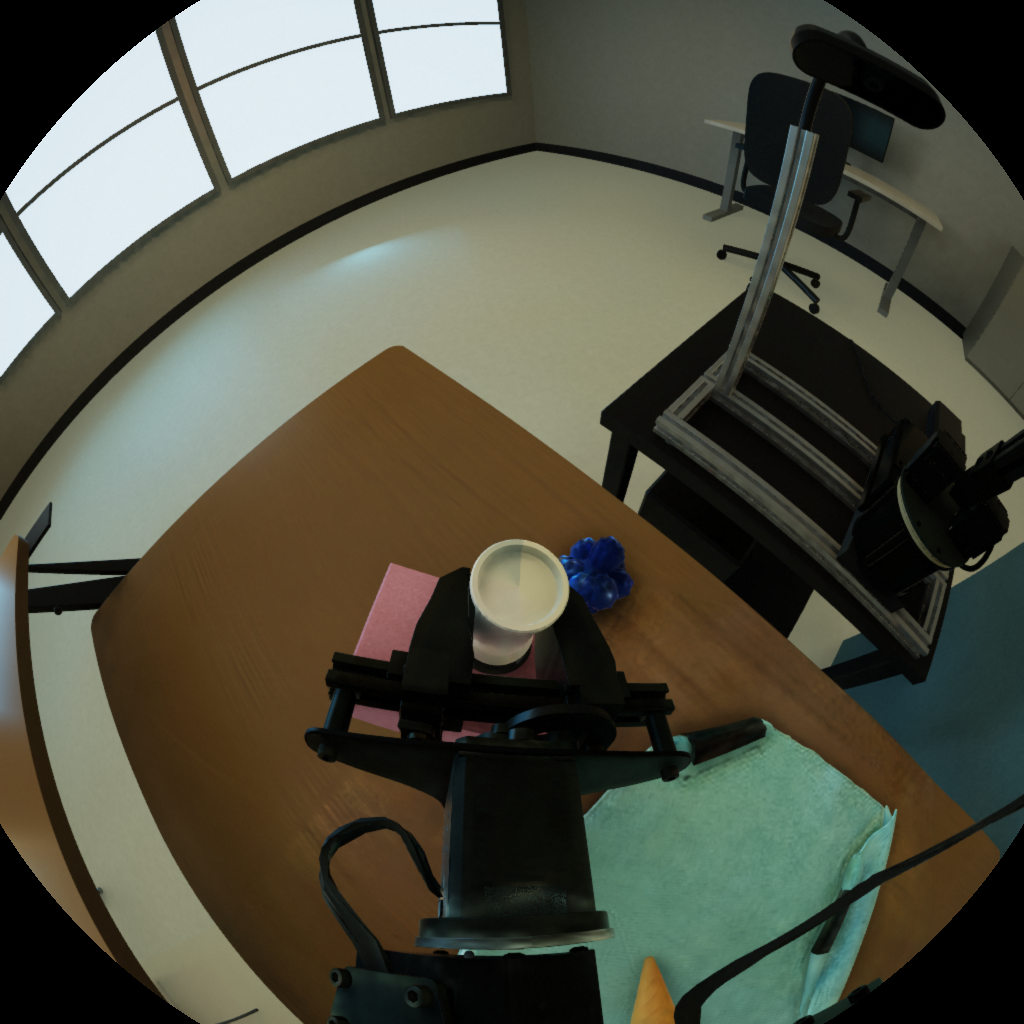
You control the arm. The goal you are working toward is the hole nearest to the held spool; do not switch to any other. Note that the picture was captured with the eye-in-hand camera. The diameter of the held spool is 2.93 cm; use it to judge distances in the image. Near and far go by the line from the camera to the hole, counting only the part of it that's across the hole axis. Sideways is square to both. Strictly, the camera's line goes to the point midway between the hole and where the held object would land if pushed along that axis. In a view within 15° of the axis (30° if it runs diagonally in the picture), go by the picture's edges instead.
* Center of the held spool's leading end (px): x=496, y=629
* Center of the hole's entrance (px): x=491, y=636
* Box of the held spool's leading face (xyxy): [459, 594, 532, 665]
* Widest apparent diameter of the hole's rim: 75 px
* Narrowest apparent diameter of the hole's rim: 63 px
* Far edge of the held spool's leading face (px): x=512, y=598
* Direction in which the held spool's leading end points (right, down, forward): [-0.18, 0.52, 0.84]
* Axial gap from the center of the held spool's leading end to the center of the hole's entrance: 5.6 mm
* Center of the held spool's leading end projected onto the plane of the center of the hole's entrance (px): x=493, y=635
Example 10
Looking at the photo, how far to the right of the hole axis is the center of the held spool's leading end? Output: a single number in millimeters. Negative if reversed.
0.3
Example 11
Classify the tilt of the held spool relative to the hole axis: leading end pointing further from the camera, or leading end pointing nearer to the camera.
Further
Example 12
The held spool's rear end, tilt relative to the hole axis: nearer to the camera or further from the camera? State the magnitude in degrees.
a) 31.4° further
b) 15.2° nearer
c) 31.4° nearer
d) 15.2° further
b
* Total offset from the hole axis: 0.6 mm
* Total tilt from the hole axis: 15.2°
